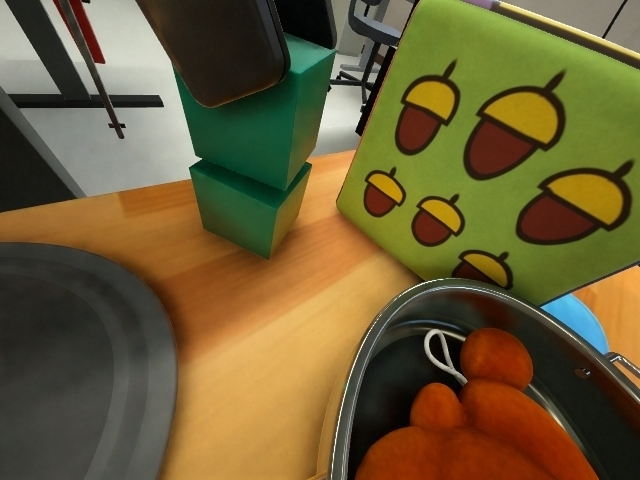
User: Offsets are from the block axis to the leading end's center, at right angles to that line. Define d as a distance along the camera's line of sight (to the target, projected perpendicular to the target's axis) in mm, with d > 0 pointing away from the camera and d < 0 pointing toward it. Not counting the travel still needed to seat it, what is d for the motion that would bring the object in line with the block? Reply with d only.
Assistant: -4.2

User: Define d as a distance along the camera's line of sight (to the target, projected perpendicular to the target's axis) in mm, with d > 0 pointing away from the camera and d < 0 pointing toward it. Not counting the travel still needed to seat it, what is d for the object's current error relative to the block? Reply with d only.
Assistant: 4.2

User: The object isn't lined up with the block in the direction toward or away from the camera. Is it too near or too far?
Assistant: Too far

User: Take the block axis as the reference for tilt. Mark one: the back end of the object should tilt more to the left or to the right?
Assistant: right

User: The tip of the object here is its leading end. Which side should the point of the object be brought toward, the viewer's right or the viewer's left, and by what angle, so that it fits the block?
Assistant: The viewer's left, 3°

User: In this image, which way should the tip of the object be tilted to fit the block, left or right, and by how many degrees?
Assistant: Left, 3 degrees

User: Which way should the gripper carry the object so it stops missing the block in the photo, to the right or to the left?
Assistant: It should carry it to the left.

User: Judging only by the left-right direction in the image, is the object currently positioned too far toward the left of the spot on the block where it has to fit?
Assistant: No

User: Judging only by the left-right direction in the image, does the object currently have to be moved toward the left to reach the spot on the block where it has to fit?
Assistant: Yes

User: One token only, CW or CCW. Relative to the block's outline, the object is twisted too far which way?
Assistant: CCW

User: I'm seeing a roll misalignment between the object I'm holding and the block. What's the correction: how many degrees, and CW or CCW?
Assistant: 3° CW

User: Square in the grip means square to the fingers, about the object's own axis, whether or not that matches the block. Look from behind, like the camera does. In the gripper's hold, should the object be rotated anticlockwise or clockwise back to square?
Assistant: It should be rotated clockwise by 2 degrees.

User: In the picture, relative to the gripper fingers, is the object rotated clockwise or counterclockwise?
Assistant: It's rotated counterclockwise.
